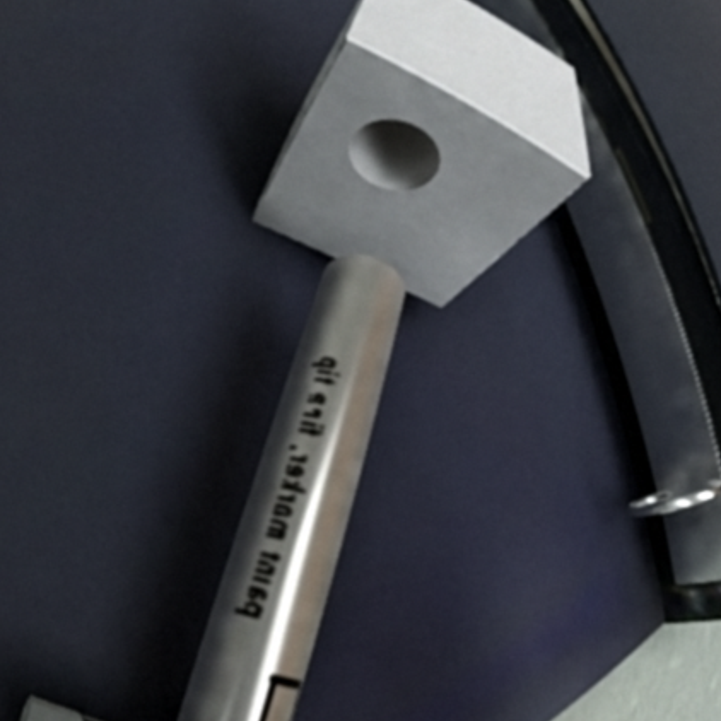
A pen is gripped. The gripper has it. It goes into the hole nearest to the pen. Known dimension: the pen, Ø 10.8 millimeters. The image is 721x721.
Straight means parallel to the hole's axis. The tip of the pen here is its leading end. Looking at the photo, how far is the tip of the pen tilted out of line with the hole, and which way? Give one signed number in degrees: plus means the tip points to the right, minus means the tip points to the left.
2°

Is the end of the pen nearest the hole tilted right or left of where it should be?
right

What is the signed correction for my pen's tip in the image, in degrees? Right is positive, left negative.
-2°

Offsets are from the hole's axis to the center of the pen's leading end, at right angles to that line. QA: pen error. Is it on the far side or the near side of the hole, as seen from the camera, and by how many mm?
Far side, 7.5 mm
